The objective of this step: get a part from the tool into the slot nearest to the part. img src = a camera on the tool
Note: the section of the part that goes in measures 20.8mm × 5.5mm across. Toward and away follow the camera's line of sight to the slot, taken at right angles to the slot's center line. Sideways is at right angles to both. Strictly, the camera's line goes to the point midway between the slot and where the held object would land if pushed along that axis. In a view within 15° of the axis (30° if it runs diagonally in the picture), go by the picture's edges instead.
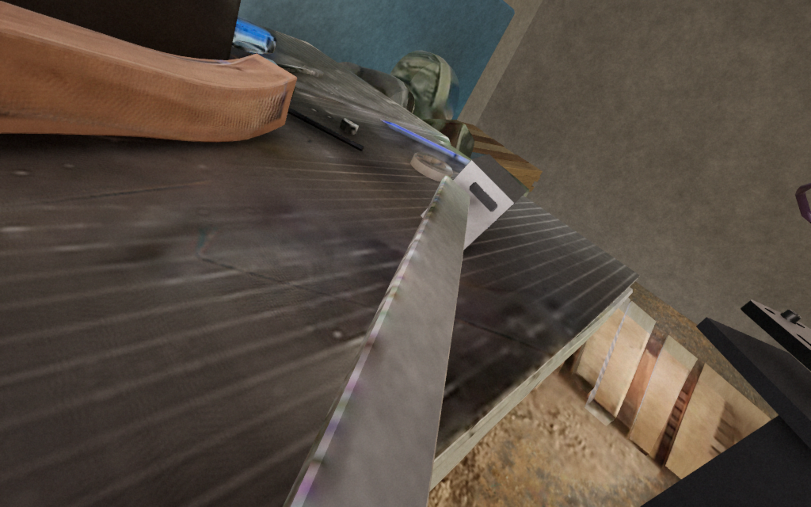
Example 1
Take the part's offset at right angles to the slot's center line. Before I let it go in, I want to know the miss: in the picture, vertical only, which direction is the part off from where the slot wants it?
Up

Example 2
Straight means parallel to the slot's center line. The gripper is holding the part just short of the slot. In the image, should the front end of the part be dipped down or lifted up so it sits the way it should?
down

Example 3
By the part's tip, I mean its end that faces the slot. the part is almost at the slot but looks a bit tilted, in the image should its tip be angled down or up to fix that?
its tip should be angled down.

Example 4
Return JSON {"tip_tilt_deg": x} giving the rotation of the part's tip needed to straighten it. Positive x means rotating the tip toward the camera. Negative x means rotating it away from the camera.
{"tip_tilt_deg": 10}

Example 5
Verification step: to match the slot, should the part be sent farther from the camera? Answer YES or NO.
NO

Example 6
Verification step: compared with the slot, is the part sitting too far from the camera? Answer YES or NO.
YES
